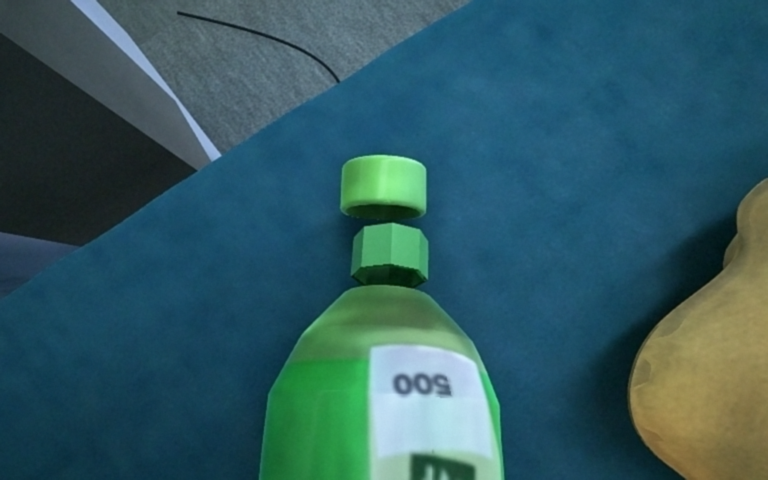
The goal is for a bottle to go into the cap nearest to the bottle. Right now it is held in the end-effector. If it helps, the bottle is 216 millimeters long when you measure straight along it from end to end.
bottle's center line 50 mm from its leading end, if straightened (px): (385, 389)
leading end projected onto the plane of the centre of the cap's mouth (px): (392, 210)
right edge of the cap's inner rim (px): (421, 213)
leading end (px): (391, 239)
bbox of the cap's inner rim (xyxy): [345, 203, 420, 219]

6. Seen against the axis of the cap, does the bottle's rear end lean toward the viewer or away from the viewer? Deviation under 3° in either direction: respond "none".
toward

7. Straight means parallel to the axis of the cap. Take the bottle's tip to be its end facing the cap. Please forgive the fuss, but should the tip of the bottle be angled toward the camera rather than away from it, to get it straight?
Yes
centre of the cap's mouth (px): (383, 212)

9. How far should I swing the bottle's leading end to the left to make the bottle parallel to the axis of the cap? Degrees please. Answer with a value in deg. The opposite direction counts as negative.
0.8

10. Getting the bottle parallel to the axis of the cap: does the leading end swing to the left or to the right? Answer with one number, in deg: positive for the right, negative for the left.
-0.8
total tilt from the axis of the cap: 16.3°
